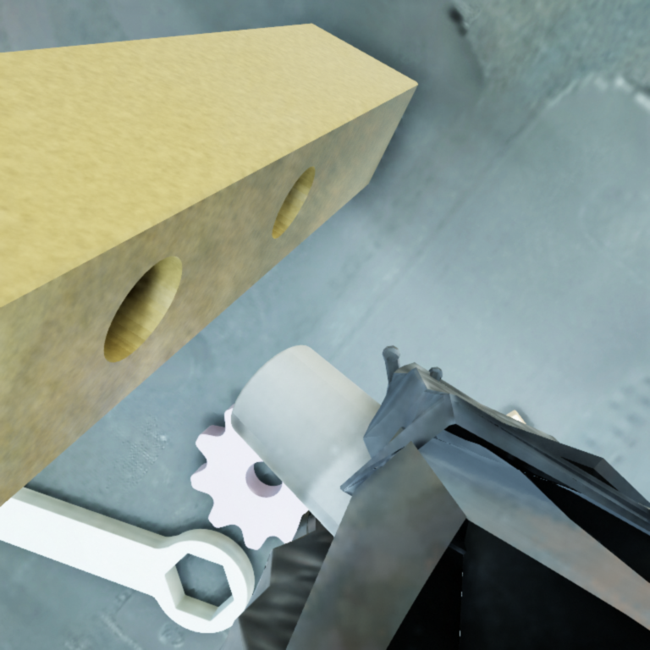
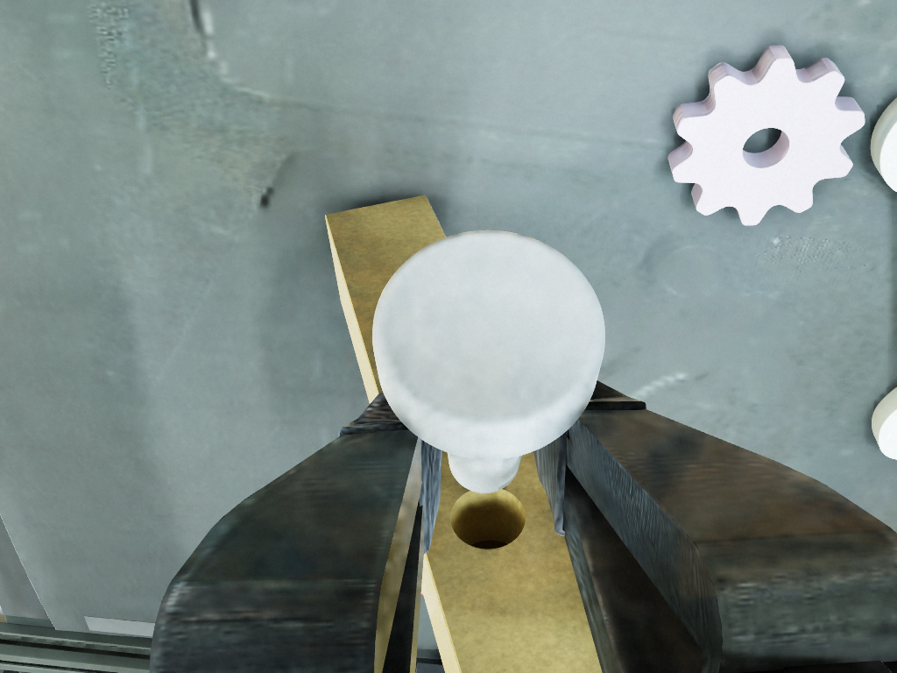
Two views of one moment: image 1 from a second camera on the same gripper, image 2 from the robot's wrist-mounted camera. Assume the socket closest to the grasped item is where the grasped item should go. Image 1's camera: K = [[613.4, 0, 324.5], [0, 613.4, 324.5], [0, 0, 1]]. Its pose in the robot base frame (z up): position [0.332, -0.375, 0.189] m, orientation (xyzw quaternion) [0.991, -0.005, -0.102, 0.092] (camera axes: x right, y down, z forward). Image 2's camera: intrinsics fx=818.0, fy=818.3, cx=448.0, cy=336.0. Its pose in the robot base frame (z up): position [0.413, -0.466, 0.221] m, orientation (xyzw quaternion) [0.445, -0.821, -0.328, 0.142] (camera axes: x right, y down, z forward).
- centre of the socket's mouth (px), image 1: (145, 309)
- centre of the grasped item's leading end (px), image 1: (272, 387)
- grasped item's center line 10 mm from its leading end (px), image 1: (328, 440)
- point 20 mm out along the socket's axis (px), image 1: (277, 391)
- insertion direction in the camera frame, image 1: [-0.85, -0.52, 0.08]
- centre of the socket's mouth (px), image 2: (487, 516)
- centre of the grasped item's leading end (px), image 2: (484, 459)
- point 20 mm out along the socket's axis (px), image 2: (485, 455)
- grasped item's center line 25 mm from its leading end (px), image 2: (485, 409)
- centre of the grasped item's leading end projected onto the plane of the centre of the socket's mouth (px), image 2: (486, 518)
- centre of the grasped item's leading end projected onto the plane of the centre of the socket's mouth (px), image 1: (144, 308)

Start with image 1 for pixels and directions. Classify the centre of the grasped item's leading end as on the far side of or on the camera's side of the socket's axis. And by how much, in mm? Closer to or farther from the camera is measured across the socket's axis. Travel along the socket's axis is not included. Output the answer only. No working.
0.5 mm to the camera's side

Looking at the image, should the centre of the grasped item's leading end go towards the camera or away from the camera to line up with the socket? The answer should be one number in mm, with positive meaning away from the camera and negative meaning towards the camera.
0.5

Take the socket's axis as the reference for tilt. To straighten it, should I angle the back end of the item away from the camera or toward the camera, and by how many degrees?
Away from the camera, 18 degrees

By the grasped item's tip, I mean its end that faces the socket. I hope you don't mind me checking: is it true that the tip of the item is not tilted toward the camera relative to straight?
Yes

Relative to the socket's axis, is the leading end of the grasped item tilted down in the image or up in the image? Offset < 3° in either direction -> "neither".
up

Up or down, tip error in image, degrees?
Up 10°
